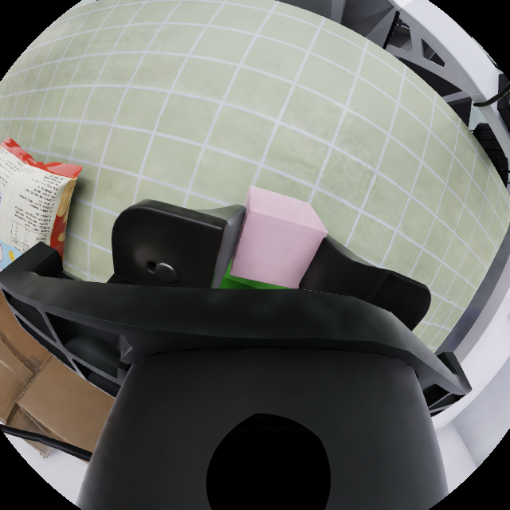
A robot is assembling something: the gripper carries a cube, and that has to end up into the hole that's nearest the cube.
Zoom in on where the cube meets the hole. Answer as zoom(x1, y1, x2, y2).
zoom(180, 160, 350, 330)
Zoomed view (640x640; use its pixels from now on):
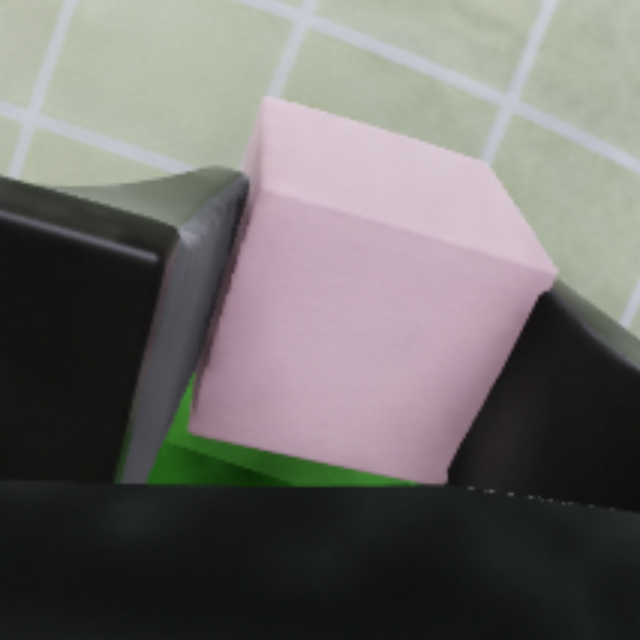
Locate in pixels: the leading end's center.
(313, 385)
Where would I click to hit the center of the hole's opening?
(232, 517)
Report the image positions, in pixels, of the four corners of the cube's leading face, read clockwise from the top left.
(203, 296), (407, 346), (443, 490), (185, 437)
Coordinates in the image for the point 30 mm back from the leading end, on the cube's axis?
(385, 201)
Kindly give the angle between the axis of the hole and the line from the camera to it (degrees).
60°
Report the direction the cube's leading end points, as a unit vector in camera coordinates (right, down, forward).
[-0.28, 0.79, 0.54]
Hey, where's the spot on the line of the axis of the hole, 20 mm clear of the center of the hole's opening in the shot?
(278, 404)
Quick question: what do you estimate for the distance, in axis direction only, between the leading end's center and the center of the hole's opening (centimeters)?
2.39 cm
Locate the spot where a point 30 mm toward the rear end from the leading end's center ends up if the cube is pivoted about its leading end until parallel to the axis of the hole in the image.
(393, 192)
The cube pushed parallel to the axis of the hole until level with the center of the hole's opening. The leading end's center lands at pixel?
(256, 518)
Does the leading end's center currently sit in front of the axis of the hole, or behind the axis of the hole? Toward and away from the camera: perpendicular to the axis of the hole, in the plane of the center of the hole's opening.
behind
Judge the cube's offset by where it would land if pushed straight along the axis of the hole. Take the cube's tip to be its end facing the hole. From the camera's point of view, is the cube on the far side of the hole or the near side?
The far side
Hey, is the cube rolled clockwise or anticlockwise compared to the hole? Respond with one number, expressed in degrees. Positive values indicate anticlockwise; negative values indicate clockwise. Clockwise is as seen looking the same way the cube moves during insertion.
5
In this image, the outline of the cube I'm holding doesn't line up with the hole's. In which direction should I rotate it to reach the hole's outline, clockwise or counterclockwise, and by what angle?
Clockwise, 5°.
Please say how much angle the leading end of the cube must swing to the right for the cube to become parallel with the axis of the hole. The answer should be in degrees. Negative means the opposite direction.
-1
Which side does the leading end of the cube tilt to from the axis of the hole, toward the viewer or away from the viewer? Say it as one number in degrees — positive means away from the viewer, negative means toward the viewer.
15
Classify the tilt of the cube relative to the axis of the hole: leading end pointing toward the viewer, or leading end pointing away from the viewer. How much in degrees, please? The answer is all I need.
away, 15°
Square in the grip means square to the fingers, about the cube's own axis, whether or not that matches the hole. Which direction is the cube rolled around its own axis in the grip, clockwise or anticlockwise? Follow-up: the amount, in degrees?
anticlockwise, 6°
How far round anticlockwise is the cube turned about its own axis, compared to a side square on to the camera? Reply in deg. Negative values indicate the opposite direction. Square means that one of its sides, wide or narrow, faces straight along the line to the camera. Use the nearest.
15
